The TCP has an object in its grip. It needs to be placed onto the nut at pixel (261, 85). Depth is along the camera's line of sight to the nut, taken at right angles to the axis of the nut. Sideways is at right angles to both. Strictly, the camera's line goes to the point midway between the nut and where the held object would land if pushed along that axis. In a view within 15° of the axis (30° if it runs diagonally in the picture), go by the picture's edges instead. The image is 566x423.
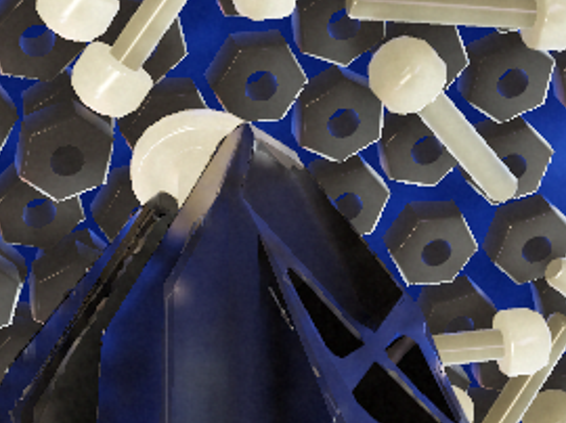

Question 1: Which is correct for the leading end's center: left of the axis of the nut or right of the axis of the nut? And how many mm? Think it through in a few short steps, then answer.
Leading end at (202, 164), nut at (261, 85)
Gap along the axis ≈ 7.2 mm
Pushed straight on, it lands at (183, 123)
Its miss has a component of 86.5 px left
Scale that way ≈ 11.73 px/mm
Offset = 86.5 / 11.73 = 7.4 mm
Final answer: 7.4 mm left
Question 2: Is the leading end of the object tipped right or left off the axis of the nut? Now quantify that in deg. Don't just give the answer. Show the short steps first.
Leading end at (202, 164)
10 mm back along its center line: (200, 246)
If it were straight, that would be at (230, 227)
The difference has a component of 35.4 px left
At about 12.9 px/mm, that's 35.4 / 12.9 = 2.7 mm
Its tail end leans asin(2.7 / 10) = 16° that way, so its leading end points right
Final answer: 16° right
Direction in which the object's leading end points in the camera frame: [0.04, -0.64, 0.77]
